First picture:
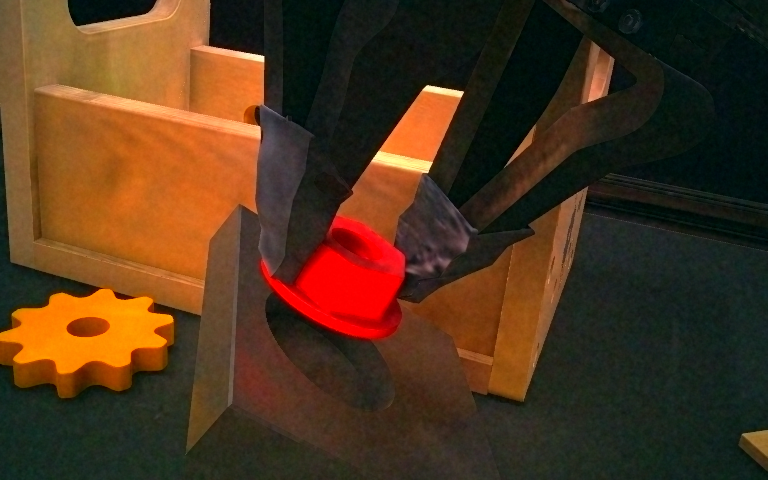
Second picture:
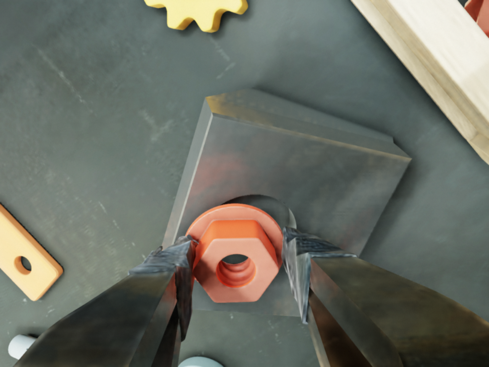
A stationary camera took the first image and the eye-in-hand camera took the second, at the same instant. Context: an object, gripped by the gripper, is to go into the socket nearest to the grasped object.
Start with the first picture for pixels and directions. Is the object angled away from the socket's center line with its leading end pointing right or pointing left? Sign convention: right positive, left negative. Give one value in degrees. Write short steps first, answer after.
Leading end at x=330, y=292
10 mm back along its center line: x=350, y=256
If it were straight, that would be at x=357, y=261
The difference has a component of 8.9 px left
At about 4.51 px/mm, that's 8.9 / 4.51 = 2.0 mm
Its tail end leans asin(2.0 / 10) = 12° that way, so its leading end points right
So: 12
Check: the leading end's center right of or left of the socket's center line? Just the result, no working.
Left
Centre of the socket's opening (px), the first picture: x=332, y=347
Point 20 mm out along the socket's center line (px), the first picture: x=386, y=287
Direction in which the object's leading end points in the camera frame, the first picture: [-0.46, 0.82, 0.32]
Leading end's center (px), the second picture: x=234, y=247
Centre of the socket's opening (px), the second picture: x=247, y=238
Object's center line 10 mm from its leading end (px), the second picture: x=235, y=264
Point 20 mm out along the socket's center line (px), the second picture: x=261, y=274
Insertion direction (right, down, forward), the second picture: [-0.22, -0.50, 0.84]
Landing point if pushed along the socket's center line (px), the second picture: x=228, y=229
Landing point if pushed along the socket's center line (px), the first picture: x=302, y=324
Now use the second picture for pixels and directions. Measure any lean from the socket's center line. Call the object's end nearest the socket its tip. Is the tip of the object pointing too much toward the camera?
No
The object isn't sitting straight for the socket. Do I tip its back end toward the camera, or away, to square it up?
Away
